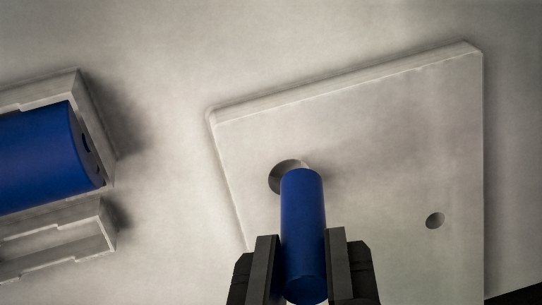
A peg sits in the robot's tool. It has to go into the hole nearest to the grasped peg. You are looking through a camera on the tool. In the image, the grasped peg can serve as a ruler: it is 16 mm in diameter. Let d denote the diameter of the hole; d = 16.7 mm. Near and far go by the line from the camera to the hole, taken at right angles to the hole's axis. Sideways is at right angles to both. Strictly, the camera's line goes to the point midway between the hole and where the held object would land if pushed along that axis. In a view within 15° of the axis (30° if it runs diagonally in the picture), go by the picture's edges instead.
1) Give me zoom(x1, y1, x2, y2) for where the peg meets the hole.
zoom(210, 70, 440, 300)
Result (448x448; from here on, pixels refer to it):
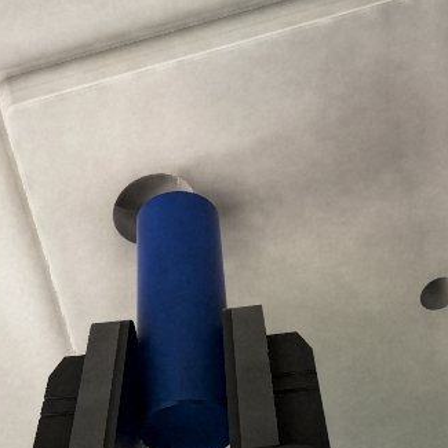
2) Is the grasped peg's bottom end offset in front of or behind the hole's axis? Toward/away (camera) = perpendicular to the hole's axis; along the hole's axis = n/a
In front
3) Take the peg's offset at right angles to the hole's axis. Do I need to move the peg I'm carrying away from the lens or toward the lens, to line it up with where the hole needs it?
I need to move it away from the lens.
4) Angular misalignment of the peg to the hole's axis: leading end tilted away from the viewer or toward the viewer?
Toward
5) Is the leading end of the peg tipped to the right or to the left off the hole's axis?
Right
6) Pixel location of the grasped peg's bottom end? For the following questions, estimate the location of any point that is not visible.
(177, 219)
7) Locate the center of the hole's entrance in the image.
(154, 210)
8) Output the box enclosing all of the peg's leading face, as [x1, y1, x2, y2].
[136, 189, 219, 248]
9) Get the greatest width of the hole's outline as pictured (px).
84
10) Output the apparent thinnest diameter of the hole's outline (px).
68
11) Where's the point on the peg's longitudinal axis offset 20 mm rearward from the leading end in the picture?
(181, 296)
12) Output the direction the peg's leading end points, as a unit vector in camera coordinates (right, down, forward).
[0.01, -0.65, 0.76]
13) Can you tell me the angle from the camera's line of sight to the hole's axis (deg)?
35
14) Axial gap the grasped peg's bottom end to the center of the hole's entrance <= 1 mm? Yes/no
No
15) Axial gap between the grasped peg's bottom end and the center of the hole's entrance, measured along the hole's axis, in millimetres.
7.3 mm
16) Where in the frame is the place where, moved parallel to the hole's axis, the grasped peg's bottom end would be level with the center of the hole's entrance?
(168, 200)
